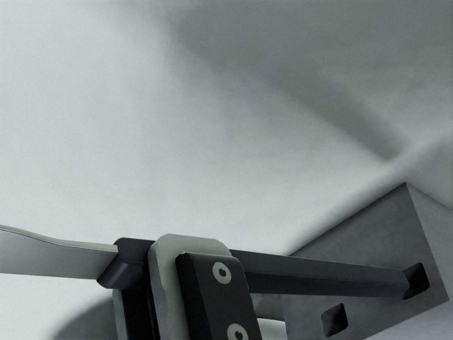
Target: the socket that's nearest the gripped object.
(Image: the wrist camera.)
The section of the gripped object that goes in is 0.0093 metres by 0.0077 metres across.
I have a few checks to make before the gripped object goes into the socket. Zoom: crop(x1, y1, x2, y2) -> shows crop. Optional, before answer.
crop(333, 220, 453, 340)
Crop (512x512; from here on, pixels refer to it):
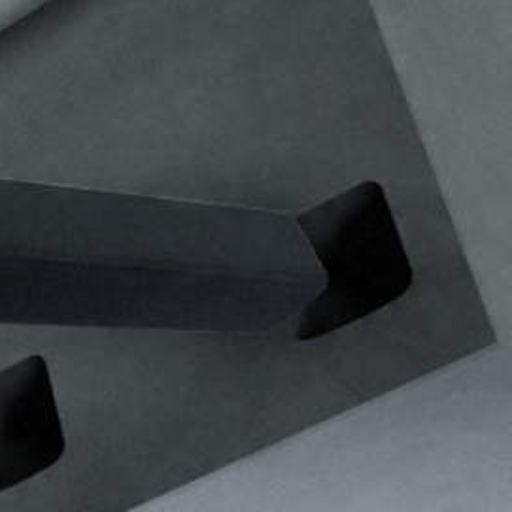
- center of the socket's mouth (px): [335, 262]
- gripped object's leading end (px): [277, 274]
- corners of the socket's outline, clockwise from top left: [258, 236], [377, 174], [418, 290], [294, 350]
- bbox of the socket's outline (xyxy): [258, 174, 418, 350]
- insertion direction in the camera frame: [0.77, 0.37, 0.52]
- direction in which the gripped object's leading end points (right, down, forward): [0.78, 0.18, 0.60]
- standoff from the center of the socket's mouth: 6.3 mm
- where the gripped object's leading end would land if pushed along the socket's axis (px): [321, 293]
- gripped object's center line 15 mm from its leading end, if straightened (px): [165, 225]
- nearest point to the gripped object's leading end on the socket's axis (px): [292, 243]
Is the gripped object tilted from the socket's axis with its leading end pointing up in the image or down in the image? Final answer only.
up
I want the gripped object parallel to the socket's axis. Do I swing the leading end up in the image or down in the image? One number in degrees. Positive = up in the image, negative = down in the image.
-11
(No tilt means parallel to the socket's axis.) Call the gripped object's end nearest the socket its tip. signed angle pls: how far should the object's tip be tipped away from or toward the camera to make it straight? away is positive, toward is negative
-6°
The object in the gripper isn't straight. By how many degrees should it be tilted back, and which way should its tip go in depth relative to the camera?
6°, tip toward the camera
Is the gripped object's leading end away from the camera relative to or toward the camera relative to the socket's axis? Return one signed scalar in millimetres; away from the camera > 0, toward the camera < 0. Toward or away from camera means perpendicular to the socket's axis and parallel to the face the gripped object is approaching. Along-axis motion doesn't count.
0.2
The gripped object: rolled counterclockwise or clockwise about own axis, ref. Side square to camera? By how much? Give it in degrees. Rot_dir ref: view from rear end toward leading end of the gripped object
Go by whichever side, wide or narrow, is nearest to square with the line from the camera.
35° counterclockwise
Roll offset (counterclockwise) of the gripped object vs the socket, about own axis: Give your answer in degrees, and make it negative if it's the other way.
7
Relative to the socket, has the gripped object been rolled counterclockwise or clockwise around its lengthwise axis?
counterclockwise
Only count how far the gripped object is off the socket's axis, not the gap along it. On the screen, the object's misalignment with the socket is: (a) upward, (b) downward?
(b) downward
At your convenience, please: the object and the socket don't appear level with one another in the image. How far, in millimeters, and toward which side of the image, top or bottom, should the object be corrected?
Toward the top, 2.9 mm
